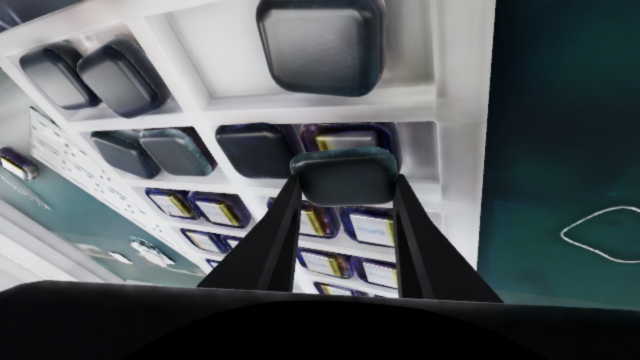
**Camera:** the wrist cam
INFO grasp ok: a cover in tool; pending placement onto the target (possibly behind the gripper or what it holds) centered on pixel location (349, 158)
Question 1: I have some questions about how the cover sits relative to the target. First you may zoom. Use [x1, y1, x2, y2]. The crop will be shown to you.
[250, 80, 410, 240]
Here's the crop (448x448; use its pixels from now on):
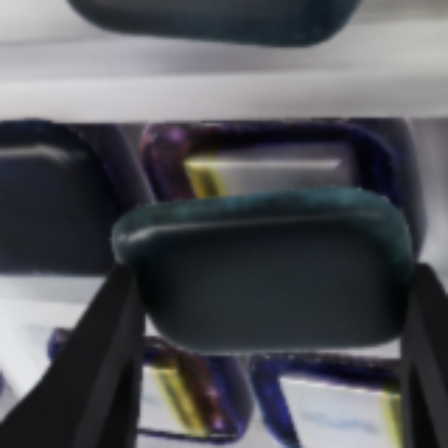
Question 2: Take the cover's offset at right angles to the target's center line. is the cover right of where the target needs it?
yes
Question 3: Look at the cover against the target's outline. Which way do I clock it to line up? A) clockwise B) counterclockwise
B
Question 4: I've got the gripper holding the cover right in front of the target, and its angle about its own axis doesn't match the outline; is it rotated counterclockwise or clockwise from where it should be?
It's rotated 3° clockwise from where it should be.
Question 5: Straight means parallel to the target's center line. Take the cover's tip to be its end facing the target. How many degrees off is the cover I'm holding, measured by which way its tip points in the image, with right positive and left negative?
-13°
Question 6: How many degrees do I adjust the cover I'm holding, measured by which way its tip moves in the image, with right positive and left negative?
13°
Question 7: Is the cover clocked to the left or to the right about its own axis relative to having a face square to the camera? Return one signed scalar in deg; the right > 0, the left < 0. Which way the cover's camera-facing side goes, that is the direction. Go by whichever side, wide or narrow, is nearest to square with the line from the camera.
-16
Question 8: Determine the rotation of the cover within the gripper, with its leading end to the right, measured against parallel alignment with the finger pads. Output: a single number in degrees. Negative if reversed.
4
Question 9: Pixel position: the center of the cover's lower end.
[267, 276]
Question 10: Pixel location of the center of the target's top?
[277, 220]
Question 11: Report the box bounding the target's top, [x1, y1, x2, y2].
[178, 156, 373, 279]
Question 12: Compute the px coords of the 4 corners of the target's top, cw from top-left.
[178, 160], [345, 156], [373, 279], [221, 273]
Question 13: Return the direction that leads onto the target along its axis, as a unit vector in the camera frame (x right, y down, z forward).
[0.34, -0.71, 0.62]
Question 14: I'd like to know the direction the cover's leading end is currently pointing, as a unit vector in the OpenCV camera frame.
[0.13, -0.79, 0.60]
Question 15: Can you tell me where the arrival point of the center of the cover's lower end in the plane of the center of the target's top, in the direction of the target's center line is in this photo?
[289, 223]
